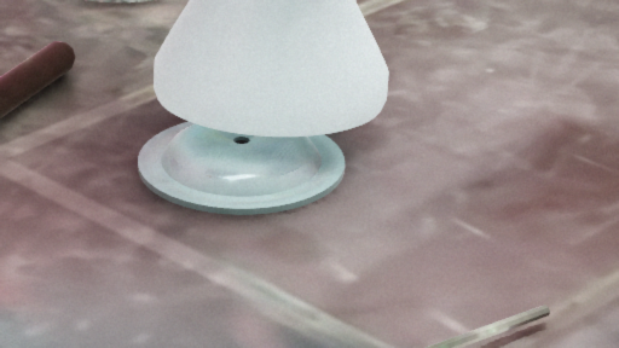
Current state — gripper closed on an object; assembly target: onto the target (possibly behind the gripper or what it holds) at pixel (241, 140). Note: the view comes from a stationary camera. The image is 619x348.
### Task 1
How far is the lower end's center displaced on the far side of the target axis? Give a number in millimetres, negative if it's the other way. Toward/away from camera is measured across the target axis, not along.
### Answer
14.9

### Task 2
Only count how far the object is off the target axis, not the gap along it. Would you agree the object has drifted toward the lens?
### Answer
No

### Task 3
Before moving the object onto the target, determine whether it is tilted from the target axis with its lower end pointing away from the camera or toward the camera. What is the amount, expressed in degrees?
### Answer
toward, 5°

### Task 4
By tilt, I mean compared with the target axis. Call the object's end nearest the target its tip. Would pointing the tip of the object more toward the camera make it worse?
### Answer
Yes
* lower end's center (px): (270, 96)
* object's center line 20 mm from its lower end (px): (273, 19)
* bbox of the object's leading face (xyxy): [154, 58, 385, 137]
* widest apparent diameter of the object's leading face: 231 px
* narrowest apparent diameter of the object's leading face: 78 px
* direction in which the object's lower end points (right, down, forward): [-0.05, 0.93, 0.37]
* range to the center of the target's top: 52.3 cm
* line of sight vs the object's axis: 70°
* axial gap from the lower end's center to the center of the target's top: 4.9 mm
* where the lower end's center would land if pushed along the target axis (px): (269, 114)
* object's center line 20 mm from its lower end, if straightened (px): (271, 22)
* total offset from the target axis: 16.5 mm
